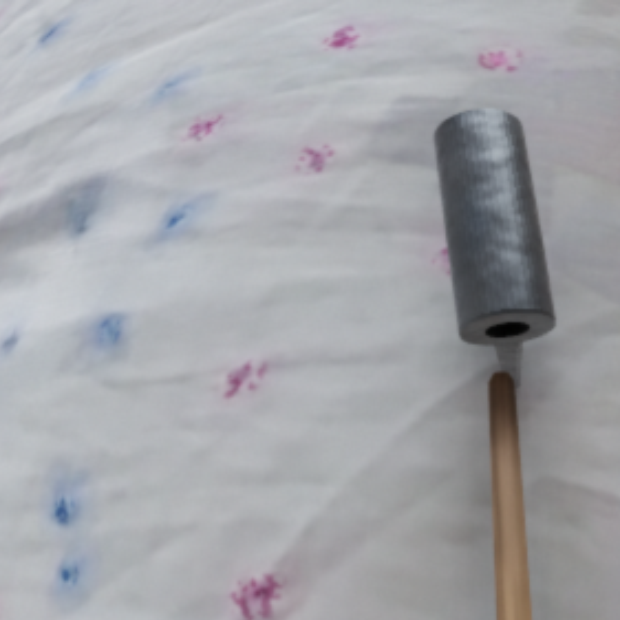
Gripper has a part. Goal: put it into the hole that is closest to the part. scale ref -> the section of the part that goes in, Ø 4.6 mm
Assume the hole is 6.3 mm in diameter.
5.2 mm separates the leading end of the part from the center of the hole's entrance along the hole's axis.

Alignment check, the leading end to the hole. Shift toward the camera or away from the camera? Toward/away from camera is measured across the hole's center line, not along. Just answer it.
Toward
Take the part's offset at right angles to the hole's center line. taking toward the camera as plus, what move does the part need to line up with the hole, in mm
+4.6 mm
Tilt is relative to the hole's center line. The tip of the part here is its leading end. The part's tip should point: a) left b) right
a
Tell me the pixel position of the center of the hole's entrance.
(507, 329)
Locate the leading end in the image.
(501, 373)
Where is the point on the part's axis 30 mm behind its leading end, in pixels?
(512, 574)
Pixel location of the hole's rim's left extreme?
(484, 333)
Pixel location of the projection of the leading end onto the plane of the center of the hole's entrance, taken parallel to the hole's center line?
(496, 341)
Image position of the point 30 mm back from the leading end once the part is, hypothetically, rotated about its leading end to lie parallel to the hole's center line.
(528, 573)
